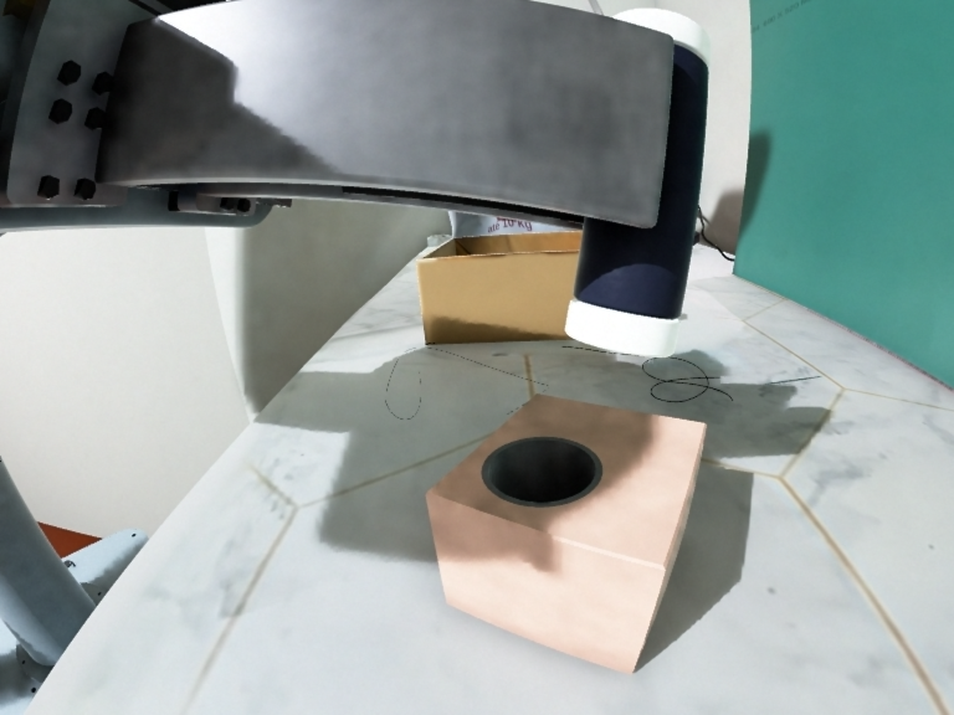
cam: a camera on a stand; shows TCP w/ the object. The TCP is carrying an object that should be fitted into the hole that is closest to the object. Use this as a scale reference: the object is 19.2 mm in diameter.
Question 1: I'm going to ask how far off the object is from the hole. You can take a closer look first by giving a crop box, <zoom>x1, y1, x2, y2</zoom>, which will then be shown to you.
<zoom>360, 160, 760, 560</zoom>
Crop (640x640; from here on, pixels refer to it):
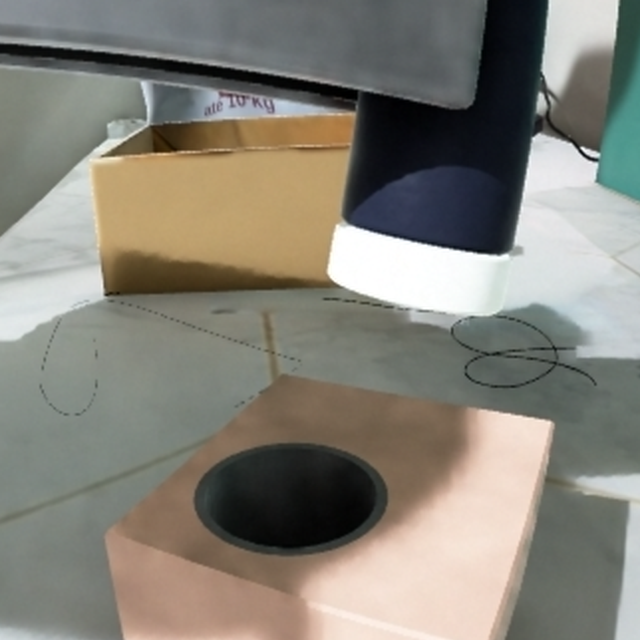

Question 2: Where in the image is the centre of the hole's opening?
[290, 493]

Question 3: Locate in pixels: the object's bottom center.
[414, 292]

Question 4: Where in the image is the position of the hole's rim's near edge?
[281, 547]

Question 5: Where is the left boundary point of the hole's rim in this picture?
[206, 489]

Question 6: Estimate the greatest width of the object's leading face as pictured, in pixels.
177 px

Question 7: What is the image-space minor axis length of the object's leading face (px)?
28 px

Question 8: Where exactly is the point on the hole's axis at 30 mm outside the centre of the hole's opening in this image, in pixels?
[285, 251]

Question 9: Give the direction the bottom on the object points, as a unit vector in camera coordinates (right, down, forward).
[-0.14, 0.96, 0.24]

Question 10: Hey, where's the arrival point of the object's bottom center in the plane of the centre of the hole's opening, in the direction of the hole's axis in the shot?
[403, 484]

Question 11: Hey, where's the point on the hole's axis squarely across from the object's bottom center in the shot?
[287, 299]

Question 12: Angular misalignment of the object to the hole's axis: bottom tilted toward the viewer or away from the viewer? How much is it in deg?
Toward, 9°

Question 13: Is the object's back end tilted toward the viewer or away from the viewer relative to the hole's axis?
Away

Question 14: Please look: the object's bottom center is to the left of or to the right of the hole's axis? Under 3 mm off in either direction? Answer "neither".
Right

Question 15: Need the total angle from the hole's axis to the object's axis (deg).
14°
